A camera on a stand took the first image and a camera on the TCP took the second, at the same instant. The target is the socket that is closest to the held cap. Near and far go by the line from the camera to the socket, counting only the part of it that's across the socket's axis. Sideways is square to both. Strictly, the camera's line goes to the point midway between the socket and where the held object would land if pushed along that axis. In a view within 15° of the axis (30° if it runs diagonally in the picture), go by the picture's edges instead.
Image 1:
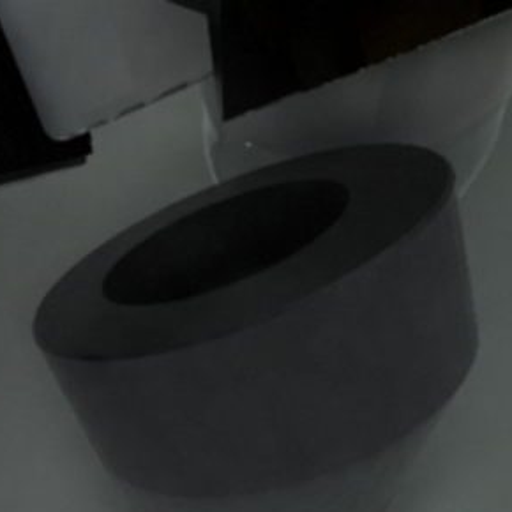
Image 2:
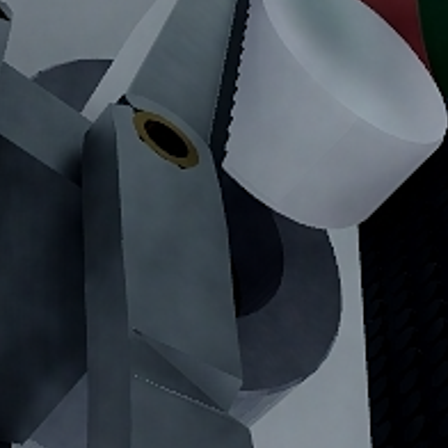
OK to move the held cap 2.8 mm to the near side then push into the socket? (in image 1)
No. That move goes the wrong way. Tilt the held cap's back end 5 degrees to the near side, pivoting on its leading end. Shift the held cap 2.8 mm to the far side. Then push it straight in.
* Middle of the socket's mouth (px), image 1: (216, 238)
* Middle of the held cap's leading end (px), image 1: (171, 91)
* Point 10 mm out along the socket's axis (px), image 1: (193, 172)
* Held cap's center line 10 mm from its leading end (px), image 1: (143, 4)
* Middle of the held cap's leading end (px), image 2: (273, 142)
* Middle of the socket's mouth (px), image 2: (185, 212)
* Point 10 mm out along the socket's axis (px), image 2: (224, 172)
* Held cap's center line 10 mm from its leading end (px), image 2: (318, 94)
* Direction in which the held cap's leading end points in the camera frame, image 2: [-0.64, 0.67, 0.37]
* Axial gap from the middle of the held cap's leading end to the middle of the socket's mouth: 20.9 mm
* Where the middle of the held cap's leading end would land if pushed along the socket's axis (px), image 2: (189, 228)
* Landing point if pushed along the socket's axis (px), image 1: (223, 242)
